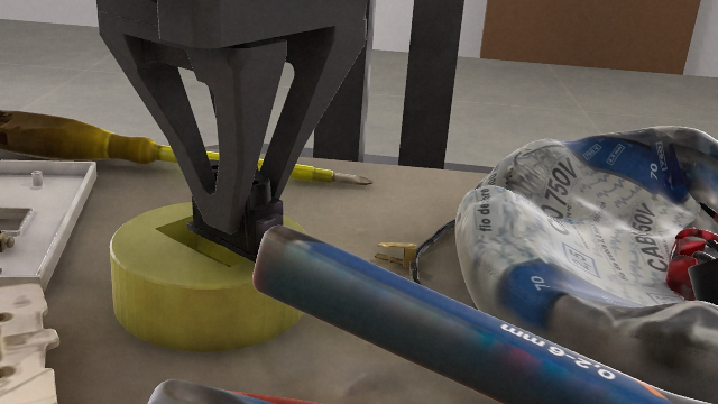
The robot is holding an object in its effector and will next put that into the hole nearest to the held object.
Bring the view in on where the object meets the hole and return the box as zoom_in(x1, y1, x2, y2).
zoom_in(130, 110, 400, 380)
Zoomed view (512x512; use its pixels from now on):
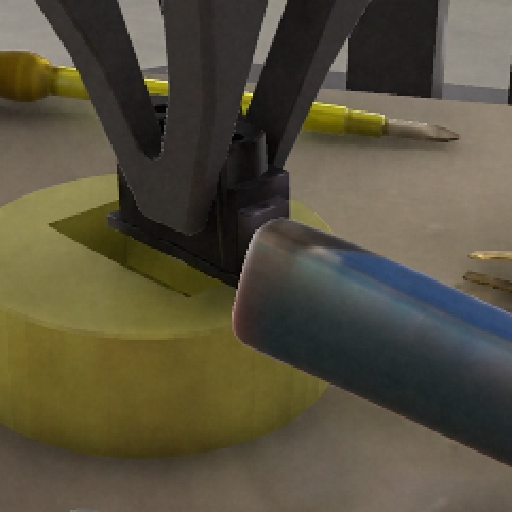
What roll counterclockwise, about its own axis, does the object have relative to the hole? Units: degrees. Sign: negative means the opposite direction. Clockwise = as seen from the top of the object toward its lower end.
-1
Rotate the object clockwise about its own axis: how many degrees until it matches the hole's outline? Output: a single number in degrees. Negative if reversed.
-1
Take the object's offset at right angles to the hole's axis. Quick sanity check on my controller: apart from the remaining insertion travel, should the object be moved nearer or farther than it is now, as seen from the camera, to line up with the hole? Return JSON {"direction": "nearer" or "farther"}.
{"direction": "farther"}
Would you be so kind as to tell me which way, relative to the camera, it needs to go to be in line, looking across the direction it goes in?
Away from the camera
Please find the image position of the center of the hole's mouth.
(155, 244)
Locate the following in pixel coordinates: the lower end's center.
(209, 244)
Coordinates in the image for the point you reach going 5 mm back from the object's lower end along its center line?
(209, 221)
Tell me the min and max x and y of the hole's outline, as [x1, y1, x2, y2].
[44, 196, 269, 299]
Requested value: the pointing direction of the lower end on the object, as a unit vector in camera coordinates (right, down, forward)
[-0.06, 0.92, 0.39]
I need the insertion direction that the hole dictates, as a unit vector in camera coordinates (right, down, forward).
[-0.07, 0.92, 0.39]
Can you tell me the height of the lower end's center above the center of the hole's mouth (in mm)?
4.8 mm
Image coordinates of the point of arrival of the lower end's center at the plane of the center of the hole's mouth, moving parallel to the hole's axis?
(208, 266)
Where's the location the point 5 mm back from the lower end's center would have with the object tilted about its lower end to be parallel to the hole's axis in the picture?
(209, 221)
